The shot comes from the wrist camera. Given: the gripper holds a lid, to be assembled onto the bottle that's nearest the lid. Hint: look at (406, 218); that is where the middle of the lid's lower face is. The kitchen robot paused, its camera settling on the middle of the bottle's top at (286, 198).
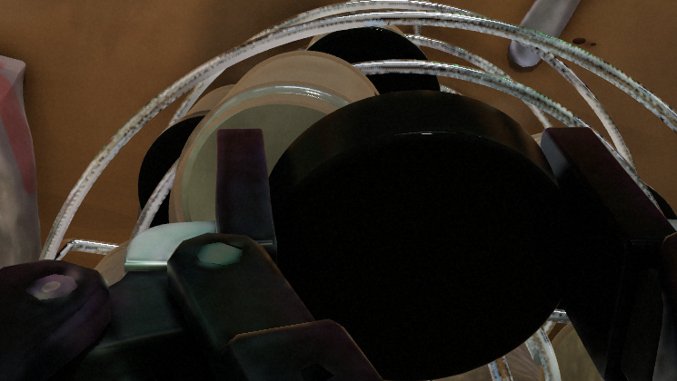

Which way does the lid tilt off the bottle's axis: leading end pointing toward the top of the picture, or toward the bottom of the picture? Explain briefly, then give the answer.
Leading end at (406, 218)
10 mm back along its center line: (416, 258)
If it were straight, that would be at (410, 235)
The difference has a component of 25.0 px toward the bottom of the picture
At about 6.73 px/mm, that's 25.0 / 6.73 = 3.7 mm
Its rear end leans asin(3.7 / 10) = 22° that way, so its leading end points toward the top of the picture
Answer: Up

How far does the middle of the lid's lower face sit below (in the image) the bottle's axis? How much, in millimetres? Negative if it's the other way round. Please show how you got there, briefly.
Leading end at (406, 218), bottle at (286, 198)
Gap along the axis ≈ 34.0 mm
Pushed straight on, it lands at (397, 175)
Its miss has a component of 25.9 px toward the top of the picture
Scale that way ≈ 5.29 px/mm
Offset = 25.9 / 5.29 = 4.9 mm
Answer: -4.9

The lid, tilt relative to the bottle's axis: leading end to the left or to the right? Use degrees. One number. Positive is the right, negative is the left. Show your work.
Leading end at (406, 218)
10 mm back along its center line: (416, 258)
If it were straight, that would be at (410, 235)
The difference has a component of 7.0 px to the right
At about 7.02 px/mm, that's 7.0 / 7.02 = 1.0 mm
Its rear end leans asin(1.0 / 10) = 6° that way, so its leading end points to the left
Answer: -6
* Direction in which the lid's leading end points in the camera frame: [0.00, -0.51, 0.86]
